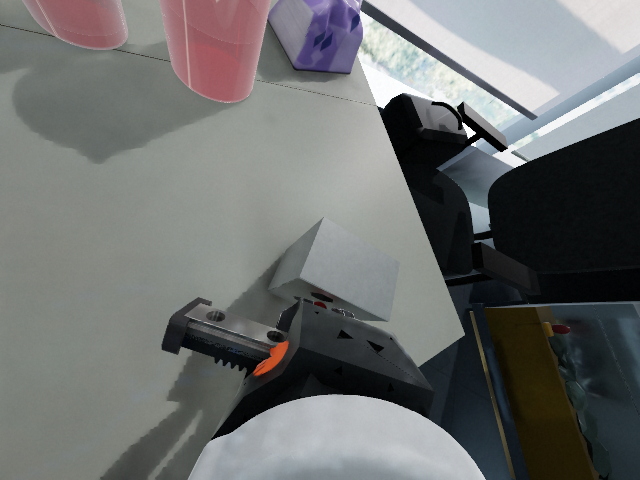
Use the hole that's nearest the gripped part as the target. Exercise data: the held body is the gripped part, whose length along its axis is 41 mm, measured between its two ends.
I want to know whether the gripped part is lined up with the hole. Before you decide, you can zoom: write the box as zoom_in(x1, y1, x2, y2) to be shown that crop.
zoom_in(260, 250, 360, 350)
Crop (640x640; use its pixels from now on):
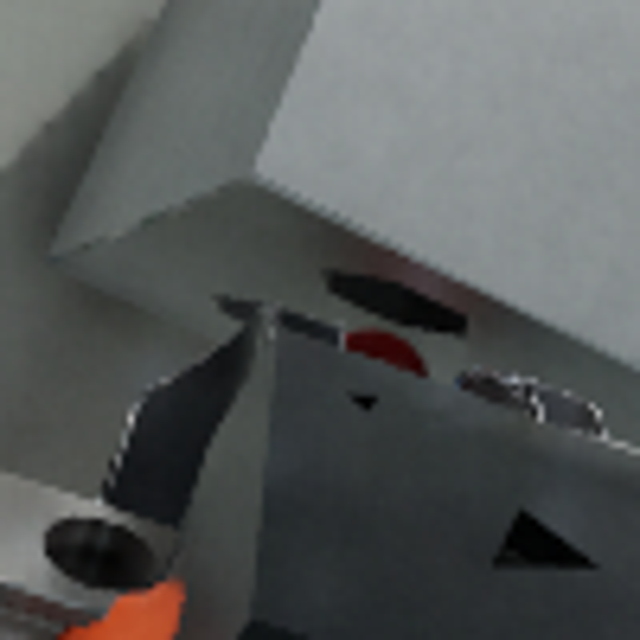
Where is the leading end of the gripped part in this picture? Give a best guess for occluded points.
x=386, y=333
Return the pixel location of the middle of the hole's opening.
x=394, y=303
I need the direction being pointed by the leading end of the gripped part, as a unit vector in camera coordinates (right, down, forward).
[0.27, -0.81, 0.53]
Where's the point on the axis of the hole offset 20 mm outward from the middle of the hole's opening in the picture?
x=333, y=484
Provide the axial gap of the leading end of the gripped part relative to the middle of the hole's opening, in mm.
3
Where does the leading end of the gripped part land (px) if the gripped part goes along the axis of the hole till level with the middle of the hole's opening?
x=394, y=310
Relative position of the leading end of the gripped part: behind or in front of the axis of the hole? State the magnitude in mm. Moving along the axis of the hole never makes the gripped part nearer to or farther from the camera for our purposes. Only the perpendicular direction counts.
Hard to tell from this view: probably between 4 mm in front and 9 mm behind. A closer look or another angle would help.
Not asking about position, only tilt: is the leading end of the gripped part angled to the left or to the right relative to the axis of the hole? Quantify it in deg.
3 degrees left
